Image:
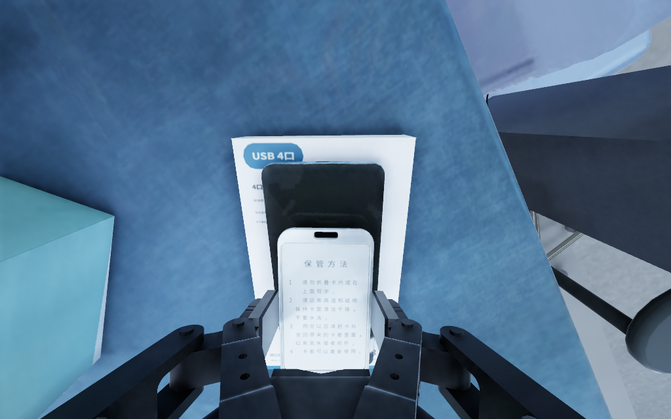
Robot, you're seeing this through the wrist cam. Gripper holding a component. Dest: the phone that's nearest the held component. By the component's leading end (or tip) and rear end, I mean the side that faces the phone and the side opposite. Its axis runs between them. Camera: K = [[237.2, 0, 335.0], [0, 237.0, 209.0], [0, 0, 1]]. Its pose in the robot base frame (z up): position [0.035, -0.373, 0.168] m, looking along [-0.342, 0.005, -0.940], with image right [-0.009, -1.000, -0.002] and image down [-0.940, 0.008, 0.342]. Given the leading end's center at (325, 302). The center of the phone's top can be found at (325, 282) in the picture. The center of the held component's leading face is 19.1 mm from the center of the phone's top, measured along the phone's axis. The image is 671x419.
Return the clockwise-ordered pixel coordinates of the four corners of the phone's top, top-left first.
(258, 163), (386, 162), (373, 366), (283, 367)

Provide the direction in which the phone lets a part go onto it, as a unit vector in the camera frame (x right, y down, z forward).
[0.00, -0.34, 0.94]

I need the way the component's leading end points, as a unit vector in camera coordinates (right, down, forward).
[-0.02, -0.16, 0.99]

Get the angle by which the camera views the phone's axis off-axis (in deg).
37

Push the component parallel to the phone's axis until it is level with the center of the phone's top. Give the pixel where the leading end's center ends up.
(326, 283)

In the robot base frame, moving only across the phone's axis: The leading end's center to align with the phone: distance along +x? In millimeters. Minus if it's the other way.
0.6

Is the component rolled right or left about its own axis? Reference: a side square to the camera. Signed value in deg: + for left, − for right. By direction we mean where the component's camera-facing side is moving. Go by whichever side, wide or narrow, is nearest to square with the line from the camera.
2

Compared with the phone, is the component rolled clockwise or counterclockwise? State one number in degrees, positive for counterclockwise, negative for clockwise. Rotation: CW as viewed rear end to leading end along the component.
-1

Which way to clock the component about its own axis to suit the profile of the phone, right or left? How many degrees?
1° left

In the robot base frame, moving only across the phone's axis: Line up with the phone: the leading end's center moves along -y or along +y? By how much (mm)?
0.5 mm +y

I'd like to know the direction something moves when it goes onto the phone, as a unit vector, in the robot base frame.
[0.00, 0.00, -1.00]

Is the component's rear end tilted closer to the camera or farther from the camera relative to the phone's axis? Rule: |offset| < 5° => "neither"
Closer

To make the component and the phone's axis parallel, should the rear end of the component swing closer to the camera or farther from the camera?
Farther

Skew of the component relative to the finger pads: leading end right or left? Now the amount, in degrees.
Hard to tell from this view: somewhere between 17° left and 32° right. A closer look or another angle would help.

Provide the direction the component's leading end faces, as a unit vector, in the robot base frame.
[-0.19, 0.02, -0.98]

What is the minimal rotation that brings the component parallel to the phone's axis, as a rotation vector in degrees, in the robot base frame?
[-1, -11, 0]
